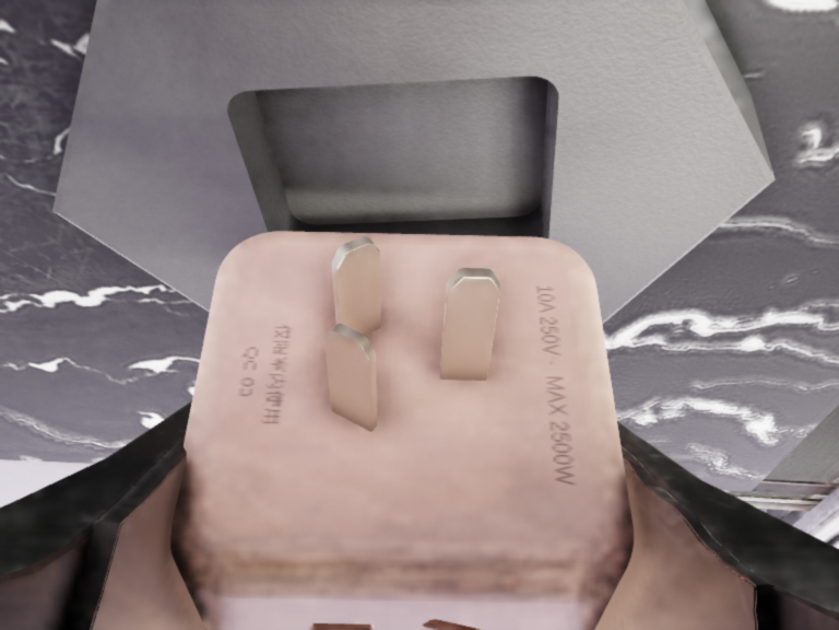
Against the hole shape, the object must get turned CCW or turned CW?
CCW

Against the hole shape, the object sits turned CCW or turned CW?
CW

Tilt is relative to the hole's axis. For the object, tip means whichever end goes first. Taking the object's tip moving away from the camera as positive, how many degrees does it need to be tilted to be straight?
-5°

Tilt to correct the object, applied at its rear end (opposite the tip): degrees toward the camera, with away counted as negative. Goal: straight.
-5°

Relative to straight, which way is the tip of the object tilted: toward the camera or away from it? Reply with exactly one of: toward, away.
away

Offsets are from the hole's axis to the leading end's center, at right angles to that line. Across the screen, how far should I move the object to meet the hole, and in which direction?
1.0 mm to the left

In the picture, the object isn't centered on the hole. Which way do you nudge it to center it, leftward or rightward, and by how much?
Leftward, 1.0 mm
